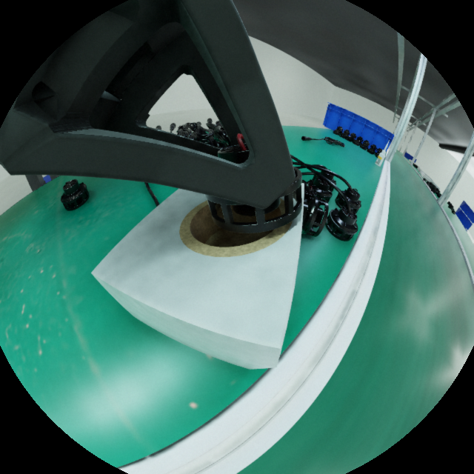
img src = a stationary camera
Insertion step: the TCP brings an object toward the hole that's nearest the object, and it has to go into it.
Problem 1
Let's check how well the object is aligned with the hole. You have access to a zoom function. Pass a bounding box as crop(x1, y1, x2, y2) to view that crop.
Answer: crop(160, 60, 370, 270)
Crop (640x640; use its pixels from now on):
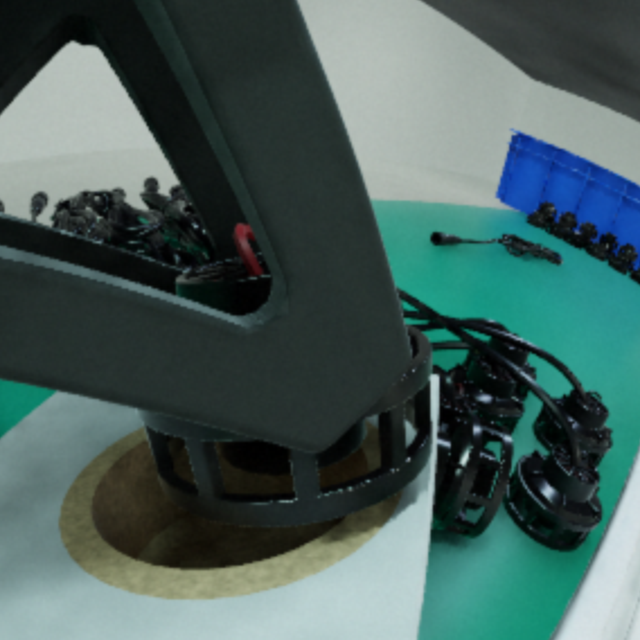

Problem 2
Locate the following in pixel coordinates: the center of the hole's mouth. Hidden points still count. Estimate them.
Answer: [226, 473]

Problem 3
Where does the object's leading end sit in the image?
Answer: [293, 446]

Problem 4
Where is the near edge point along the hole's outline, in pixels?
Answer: [231, 567]

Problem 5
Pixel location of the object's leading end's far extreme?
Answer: [279, 396]

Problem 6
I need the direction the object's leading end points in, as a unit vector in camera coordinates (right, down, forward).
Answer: [0.19, 0.79, 0.58]

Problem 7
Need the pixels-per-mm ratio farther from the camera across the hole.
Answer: 3.6

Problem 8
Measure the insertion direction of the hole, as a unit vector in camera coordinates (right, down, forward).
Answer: [0.15, 0.77, 0.62]

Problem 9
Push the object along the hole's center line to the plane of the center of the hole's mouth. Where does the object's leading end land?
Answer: [295, 465]

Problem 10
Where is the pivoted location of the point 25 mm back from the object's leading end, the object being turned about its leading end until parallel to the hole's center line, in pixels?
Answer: [271, 269]

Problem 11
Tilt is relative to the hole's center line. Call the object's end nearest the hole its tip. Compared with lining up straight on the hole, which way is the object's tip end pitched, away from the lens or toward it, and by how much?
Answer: Toward the lens, 3°
